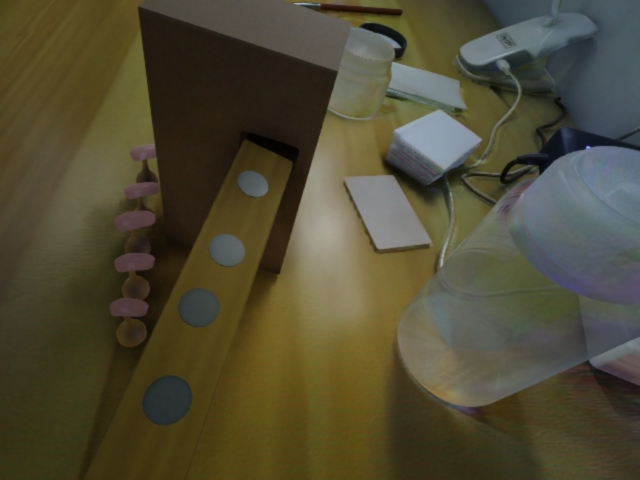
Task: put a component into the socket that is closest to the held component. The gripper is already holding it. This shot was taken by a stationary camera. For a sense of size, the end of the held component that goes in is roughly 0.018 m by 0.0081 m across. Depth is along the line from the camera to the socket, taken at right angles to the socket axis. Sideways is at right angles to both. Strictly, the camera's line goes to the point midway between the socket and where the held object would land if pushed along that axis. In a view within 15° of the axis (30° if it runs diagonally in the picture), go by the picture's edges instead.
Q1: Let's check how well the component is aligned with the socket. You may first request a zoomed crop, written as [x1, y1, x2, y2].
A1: [130, 60, 420, 350]
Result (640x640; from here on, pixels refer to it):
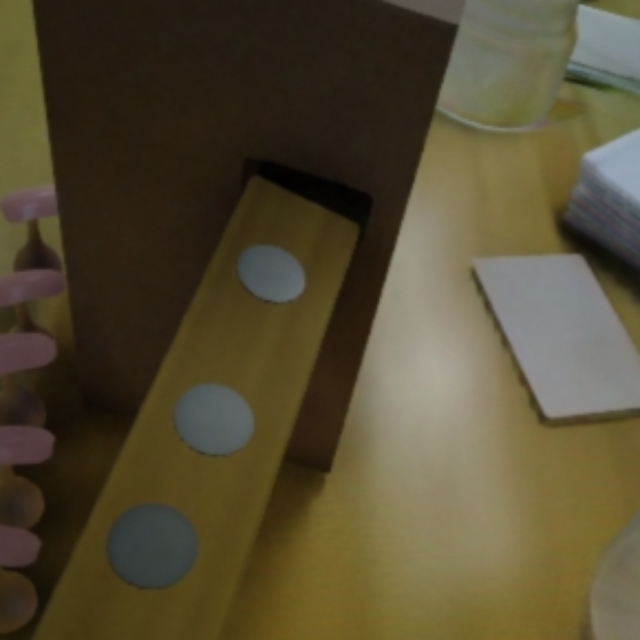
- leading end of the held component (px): (301, 214)
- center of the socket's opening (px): (305, 201)
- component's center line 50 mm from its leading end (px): (188, 490)
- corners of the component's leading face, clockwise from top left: (253, 170), (362, 223), (344, 254), (240, 204)
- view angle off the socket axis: 40 degrees
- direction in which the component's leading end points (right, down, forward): [0.19, -0.79, 0.58]
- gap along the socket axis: 5.2 mm
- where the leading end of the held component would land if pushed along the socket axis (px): (309, 194)
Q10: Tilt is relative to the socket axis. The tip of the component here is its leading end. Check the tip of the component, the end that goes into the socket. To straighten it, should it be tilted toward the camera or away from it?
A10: Away from it
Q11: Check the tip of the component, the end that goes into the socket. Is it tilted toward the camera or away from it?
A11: Toward the camera
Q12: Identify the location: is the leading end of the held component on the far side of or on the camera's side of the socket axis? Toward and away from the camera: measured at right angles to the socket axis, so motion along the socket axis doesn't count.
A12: camera's side
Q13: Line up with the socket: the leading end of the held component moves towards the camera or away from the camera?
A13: away
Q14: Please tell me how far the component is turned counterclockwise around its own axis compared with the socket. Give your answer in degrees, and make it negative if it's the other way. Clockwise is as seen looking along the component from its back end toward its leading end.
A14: -12
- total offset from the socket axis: 1.7 mm
